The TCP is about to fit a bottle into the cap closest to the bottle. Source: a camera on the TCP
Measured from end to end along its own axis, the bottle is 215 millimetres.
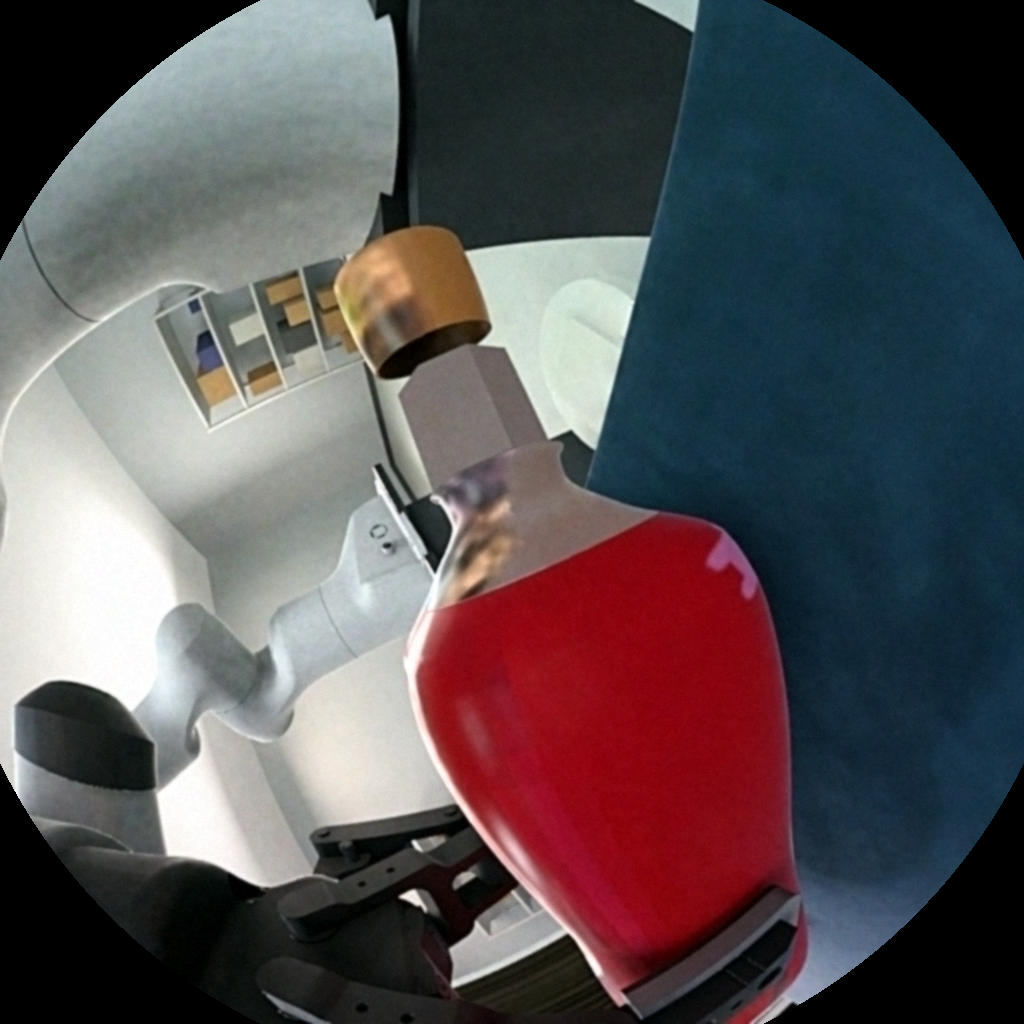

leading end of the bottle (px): (455, 379)
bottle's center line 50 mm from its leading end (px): (552, 609)
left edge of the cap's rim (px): (379, 377)
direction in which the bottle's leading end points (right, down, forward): [-0.39, -0.92, 0.11]
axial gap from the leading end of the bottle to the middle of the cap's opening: 8.6 mm
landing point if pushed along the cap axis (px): (439, 344)
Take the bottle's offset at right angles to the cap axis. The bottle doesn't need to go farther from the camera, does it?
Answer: Yes, it does.
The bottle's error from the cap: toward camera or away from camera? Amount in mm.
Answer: Toward camera, 3.4 mm.
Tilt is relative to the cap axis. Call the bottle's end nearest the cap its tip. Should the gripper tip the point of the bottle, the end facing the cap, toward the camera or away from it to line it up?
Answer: Toward the camera
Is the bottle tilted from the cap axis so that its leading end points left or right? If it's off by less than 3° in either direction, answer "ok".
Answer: ok
